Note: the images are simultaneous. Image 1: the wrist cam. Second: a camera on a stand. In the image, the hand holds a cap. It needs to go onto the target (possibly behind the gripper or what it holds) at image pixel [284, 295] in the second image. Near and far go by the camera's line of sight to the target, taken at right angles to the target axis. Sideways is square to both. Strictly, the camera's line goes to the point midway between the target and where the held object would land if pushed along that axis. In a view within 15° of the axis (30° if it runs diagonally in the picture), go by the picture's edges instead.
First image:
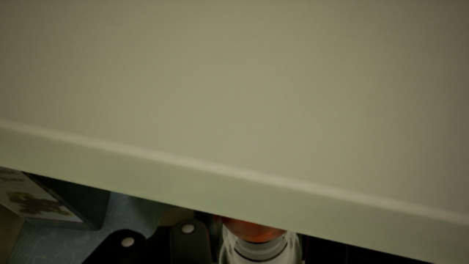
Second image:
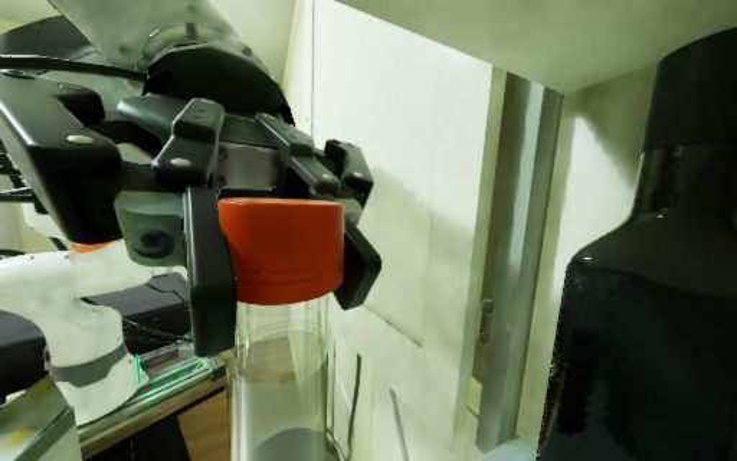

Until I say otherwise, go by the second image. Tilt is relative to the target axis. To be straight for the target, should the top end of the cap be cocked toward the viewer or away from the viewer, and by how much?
Away from the viewer, 2°
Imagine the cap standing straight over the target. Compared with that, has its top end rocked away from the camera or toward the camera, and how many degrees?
Toward the camera, 2 degrees.
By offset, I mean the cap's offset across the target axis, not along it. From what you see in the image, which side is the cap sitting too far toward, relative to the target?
The right
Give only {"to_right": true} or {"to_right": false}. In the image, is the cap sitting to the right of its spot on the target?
{"to_right": true}
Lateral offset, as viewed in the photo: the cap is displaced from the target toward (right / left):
Right
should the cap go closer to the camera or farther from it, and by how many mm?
farther from the camera, 4 mm
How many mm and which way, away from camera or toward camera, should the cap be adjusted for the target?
4 mm away from the camera.
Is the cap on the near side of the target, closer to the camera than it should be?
Yes
